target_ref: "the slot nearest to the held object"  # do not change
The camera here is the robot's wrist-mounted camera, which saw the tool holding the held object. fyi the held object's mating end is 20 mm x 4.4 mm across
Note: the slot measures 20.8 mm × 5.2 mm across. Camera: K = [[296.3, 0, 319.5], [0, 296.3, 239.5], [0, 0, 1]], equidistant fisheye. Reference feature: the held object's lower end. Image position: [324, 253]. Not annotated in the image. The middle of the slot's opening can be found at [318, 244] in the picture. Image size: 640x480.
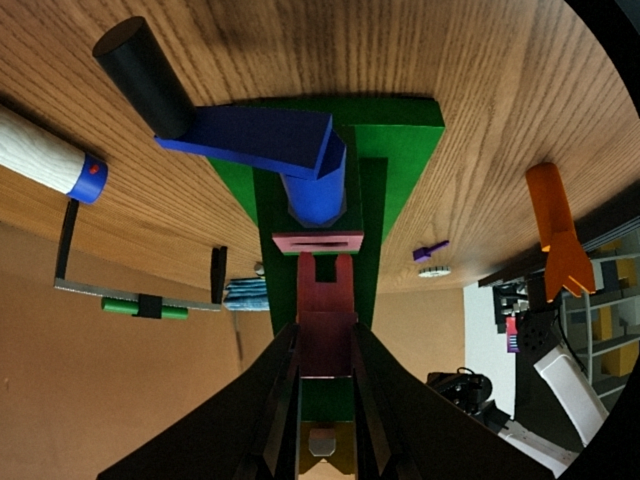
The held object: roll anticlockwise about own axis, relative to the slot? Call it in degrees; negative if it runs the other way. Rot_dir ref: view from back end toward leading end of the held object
-10

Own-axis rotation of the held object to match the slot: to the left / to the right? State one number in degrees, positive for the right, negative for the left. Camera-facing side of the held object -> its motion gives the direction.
-10

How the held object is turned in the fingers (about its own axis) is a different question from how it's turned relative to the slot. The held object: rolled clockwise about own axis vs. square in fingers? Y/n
yes

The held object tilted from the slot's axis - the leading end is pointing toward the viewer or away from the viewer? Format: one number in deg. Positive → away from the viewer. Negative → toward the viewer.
5

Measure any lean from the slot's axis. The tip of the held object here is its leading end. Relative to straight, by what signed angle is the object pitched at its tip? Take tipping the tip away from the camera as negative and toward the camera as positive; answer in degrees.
-5°

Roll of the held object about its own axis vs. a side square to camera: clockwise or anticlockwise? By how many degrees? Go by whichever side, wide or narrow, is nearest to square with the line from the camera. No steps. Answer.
clockwise, 8 deg
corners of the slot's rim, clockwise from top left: [290, 243], [346, 242], [346, 246], [292, 247]
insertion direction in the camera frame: [-0.01, -0.96, 0.28]
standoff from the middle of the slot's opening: 3.2 mm
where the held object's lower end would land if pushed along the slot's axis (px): [324, 245]
